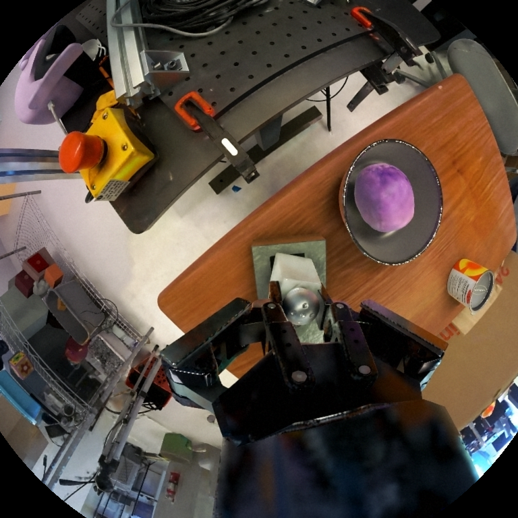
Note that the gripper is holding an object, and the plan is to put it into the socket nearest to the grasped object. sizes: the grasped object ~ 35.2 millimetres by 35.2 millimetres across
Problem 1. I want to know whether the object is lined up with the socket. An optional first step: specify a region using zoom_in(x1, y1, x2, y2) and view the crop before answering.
zoom_in(250, 230, 360, 340)
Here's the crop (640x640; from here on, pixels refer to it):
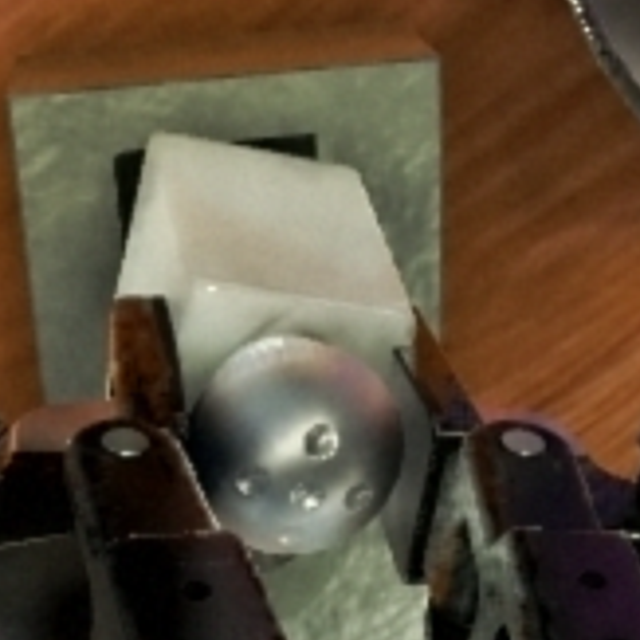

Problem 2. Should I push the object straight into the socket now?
No. Turn the object 16° counterclockwise, as seen from its rear end. Then push it straight in.

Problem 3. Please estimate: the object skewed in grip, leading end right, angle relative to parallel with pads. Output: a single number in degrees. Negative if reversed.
0

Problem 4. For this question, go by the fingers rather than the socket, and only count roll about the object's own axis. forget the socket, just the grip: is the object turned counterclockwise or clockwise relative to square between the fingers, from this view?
clockwise

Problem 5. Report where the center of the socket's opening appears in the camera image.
(229, 245)

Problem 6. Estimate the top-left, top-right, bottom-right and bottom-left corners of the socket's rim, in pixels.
(111, 152), (332, 131), (338, 331), (131, 352)

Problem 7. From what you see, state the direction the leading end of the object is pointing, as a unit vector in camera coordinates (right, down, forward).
[0.03, -0.28, 0.96]

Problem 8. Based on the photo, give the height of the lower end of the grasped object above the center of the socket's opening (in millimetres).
0.7 mm

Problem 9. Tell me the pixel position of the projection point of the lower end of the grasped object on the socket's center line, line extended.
(230, 246)

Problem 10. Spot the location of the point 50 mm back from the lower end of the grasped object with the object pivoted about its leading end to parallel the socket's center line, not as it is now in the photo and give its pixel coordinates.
(274, 389)

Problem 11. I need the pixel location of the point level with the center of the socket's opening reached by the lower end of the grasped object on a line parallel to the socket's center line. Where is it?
(232, 246)
